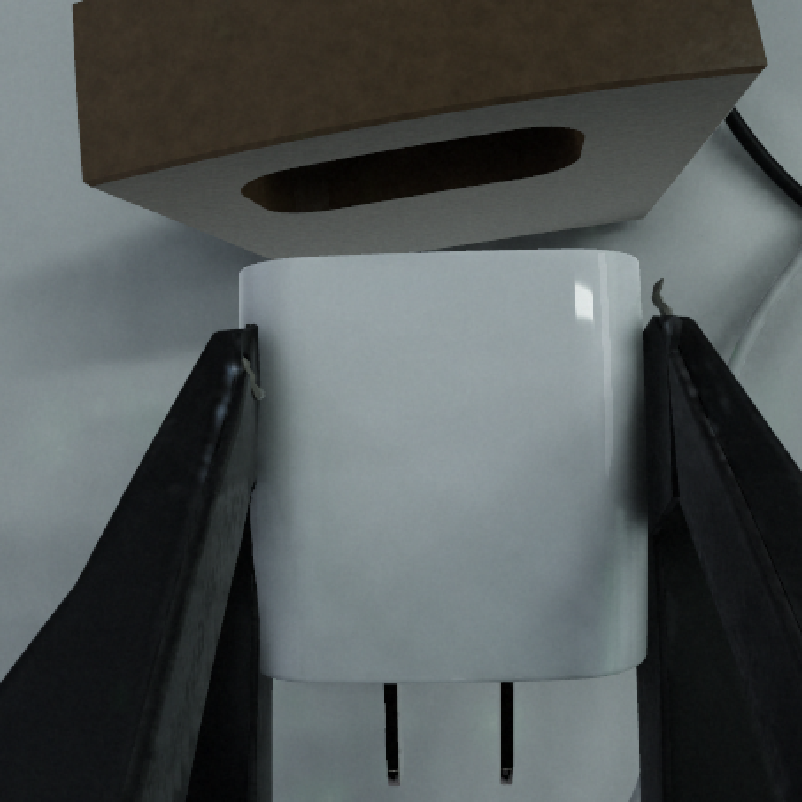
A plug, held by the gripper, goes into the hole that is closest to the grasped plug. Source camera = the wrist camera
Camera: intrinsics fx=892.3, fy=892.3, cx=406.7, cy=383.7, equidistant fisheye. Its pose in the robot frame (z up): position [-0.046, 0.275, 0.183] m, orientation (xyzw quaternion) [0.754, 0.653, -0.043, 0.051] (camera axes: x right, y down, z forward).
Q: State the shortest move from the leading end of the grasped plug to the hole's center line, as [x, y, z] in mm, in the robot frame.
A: [0.0, -2.1, -13.4]
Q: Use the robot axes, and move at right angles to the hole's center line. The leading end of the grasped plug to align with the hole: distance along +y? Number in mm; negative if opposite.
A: -2.1
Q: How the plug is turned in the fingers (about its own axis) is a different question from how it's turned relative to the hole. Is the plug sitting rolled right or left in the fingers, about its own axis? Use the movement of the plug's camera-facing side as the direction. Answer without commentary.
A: Left
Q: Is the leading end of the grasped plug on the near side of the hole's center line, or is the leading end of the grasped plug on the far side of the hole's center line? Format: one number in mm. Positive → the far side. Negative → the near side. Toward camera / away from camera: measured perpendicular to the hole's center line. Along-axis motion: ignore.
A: -13.6
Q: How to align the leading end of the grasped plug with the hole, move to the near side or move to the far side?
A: Far side
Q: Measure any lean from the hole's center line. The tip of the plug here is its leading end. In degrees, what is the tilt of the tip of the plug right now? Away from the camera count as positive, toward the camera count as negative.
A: +3°
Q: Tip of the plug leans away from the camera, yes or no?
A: Yes
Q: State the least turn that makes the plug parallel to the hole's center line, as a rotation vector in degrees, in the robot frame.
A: [0, 4, 6]
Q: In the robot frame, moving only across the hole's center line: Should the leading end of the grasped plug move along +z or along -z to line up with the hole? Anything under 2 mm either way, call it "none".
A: -z
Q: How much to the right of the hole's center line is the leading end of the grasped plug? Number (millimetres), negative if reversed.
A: 1.0
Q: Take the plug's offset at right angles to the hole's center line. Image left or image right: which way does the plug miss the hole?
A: Image right
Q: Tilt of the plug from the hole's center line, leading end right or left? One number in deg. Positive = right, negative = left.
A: 7
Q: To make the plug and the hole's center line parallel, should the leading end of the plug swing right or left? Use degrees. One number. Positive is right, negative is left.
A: -7
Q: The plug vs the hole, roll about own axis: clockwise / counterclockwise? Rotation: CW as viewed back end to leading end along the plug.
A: Clockwise
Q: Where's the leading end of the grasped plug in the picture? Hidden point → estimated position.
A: (439, 274)
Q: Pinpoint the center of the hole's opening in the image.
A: (416, 173)
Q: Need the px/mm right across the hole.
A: 7.8
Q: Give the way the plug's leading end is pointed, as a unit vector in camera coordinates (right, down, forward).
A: [-0.02, -1.00, 0.04]
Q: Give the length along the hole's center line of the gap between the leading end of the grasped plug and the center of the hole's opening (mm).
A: 14.9
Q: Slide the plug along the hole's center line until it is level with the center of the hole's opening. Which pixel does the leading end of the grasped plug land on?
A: (420, 145)
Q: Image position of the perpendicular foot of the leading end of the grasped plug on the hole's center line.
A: (433, 287)
